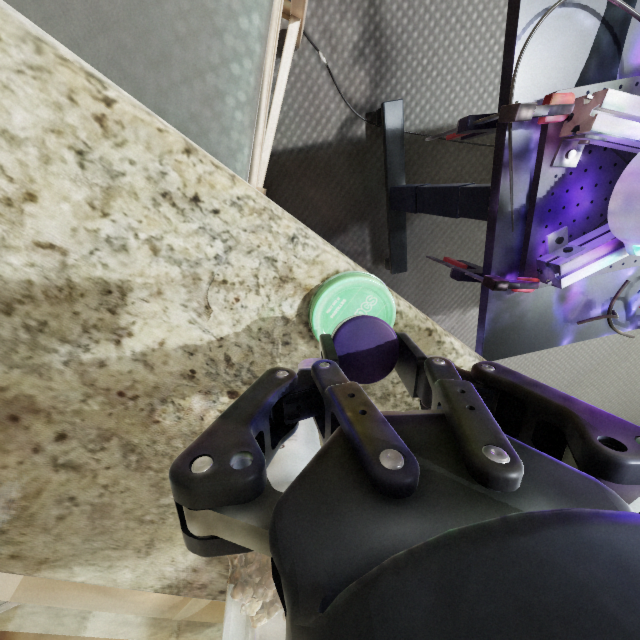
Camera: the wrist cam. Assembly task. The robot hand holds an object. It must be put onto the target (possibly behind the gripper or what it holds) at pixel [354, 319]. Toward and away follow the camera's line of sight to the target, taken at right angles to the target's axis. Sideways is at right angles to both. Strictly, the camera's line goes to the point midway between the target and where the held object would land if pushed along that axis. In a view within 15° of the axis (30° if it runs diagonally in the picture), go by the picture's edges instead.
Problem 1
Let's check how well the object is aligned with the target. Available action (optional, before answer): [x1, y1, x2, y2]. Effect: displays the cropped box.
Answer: [250, 240, 420, 410]
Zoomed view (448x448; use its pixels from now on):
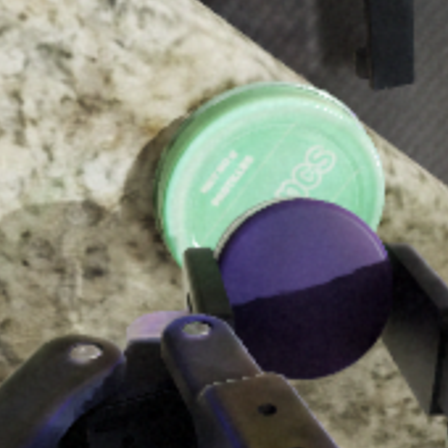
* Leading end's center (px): (292, 281)
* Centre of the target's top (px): (275, 208)
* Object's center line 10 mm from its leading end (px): (300, 287)
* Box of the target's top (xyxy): [162, 97, 385, 306]
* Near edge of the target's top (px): (221, 115)
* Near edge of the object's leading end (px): (246, 209)
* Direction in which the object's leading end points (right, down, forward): [-0.05, -0.06, 1.00]
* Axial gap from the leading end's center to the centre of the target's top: 52 mm
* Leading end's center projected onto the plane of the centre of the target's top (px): (244, 193)
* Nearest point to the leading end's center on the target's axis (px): (331, 298)
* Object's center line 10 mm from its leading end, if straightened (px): (304, 303)

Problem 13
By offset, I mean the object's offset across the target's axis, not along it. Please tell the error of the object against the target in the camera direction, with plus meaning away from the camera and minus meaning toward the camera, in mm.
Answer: -10 mm

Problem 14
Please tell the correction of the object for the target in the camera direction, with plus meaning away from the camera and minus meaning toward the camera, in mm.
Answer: +10 mm

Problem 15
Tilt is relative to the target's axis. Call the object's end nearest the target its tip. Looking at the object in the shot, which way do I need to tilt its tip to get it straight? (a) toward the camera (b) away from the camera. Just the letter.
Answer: a

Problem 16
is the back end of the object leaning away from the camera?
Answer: no
